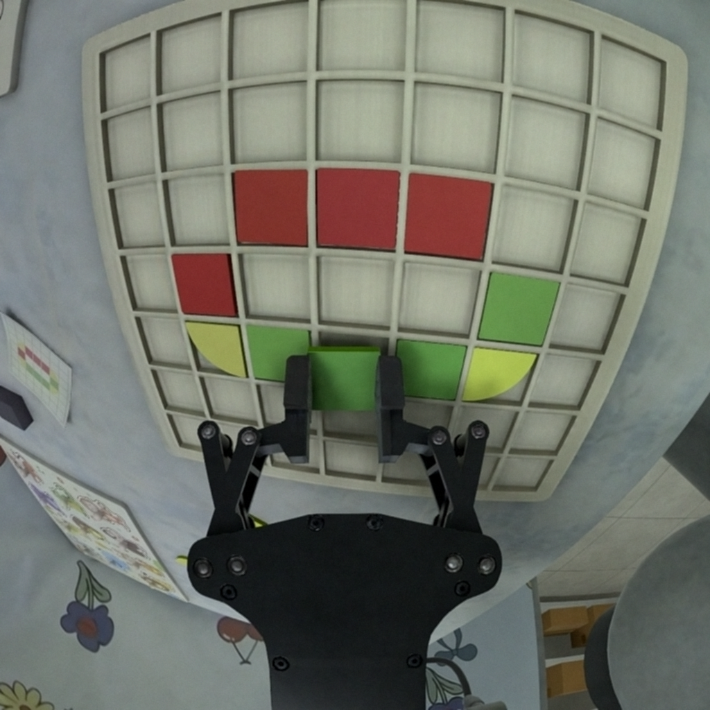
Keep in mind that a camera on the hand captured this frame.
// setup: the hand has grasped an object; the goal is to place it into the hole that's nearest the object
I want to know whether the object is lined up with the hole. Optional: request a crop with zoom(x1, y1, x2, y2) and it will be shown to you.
zoom(260, 300, 400, 440)
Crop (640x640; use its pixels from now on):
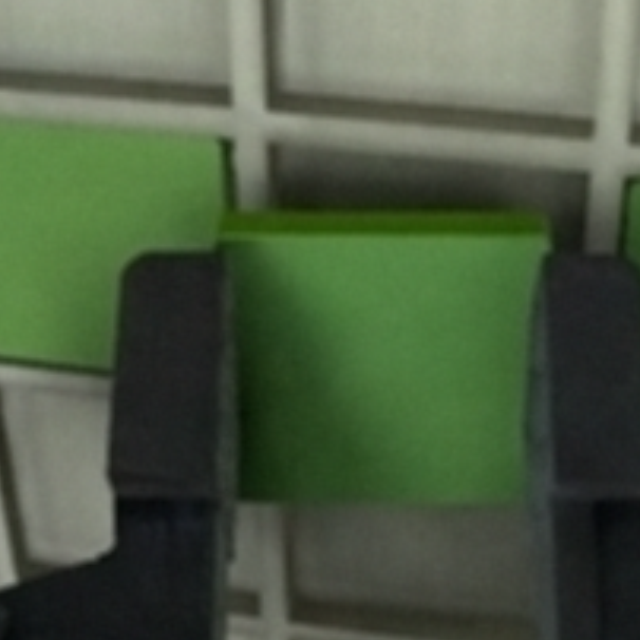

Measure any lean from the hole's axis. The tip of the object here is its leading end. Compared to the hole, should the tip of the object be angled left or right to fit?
Right.

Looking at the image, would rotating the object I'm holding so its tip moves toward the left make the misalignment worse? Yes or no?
Yes

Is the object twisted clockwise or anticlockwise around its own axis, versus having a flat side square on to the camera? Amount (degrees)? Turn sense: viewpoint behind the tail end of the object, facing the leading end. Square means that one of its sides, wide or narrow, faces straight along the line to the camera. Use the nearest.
1 degree clockwise

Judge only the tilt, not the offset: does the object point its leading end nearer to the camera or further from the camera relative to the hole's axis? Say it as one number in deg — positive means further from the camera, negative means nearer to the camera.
5

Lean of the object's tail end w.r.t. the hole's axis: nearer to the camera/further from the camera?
nearer

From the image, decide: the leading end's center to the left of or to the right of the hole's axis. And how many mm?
2.2 mm left

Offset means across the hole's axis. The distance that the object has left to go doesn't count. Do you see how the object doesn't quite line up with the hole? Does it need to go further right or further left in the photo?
It needs to go further right.
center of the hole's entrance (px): [423, 292]
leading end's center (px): [380, 351]
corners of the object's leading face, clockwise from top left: [214, 211], [549, 212], [530, 476], [228, 476]
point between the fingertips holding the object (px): [382, 333]
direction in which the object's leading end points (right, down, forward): [-0.04, -0.51, 0.86]
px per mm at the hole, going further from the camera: 9.6
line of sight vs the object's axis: 34 degrees
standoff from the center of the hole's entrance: 9.1 mm
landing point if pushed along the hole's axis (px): [398, 288]
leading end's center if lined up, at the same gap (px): [407, 355]
